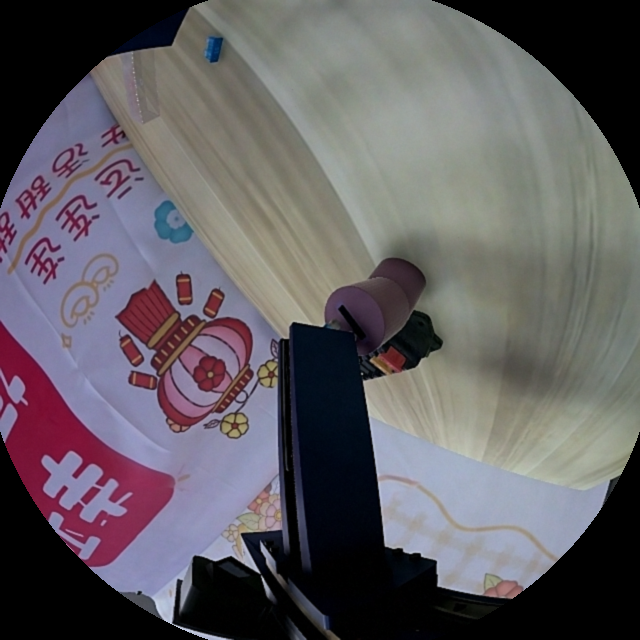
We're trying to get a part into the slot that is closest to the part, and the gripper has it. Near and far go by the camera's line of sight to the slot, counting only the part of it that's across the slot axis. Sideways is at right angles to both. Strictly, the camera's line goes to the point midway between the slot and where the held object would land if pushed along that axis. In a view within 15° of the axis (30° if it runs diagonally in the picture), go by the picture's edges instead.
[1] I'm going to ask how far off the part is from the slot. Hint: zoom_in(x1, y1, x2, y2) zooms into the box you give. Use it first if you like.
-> zoom_in(300, 270, 400, 370)
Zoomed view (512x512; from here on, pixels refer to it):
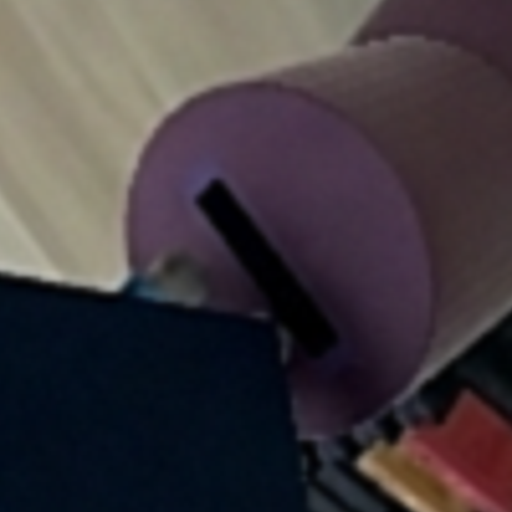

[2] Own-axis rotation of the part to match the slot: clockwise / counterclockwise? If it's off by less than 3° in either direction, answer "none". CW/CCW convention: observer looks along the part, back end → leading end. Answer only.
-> none

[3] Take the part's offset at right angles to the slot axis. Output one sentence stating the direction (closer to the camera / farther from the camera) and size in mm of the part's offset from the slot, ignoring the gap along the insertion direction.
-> The part is 2.5 mm farther from the camera.

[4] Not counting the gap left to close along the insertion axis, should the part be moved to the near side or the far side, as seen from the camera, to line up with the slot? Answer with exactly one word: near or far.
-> near

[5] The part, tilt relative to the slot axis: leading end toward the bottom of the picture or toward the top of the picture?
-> up

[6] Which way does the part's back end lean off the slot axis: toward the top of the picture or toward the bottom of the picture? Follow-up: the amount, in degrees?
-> 22° down
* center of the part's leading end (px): (234, 291)
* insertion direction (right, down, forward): [0.65, -0.28, 0.71]
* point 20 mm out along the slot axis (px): (123, 341)
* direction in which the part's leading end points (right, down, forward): [0.46, -0.61, 0.65]
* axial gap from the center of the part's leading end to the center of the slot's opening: 0.0024 m
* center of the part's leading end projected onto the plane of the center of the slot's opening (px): (249, 283)
